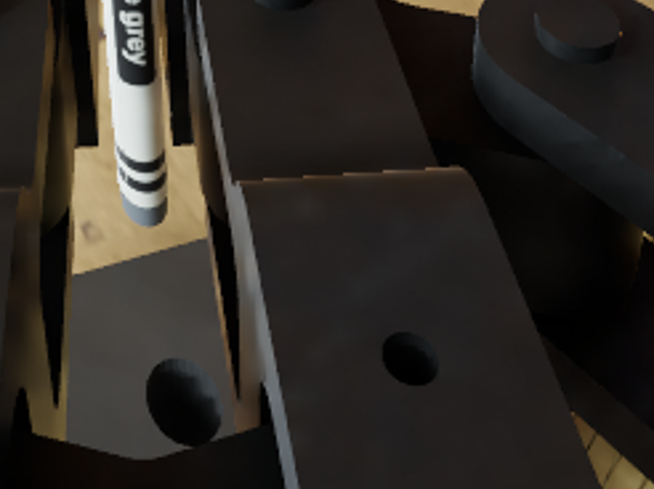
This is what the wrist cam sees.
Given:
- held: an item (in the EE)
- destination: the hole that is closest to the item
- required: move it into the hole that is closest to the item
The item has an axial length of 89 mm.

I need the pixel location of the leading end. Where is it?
x=144, y=205
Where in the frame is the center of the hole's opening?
x=183, y=400
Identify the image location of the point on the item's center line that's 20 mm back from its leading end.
x=136, y=100
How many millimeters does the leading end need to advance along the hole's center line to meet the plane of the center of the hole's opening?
24.7 mm
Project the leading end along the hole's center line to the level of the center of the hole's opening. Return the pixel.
x=154, y=336
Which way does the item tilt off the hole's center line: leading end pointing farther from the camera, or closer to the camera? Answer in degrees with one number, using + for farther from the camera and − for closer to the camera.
6
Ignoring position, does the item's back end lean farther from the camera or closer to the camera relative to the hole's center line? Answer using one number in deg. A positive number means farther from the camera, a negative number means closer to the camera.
-6
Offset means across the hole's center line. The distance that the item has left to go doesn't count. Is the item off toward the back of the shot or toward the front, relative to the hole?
Toward the back
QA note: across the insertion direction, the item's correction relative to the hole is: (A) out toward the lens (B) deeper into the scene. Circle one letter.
A
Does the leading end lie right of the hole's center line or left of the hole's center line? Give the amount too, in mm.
3.5 mm left
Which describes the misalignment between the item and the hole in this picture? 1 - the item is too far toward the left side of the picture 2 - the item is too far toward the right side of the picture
1
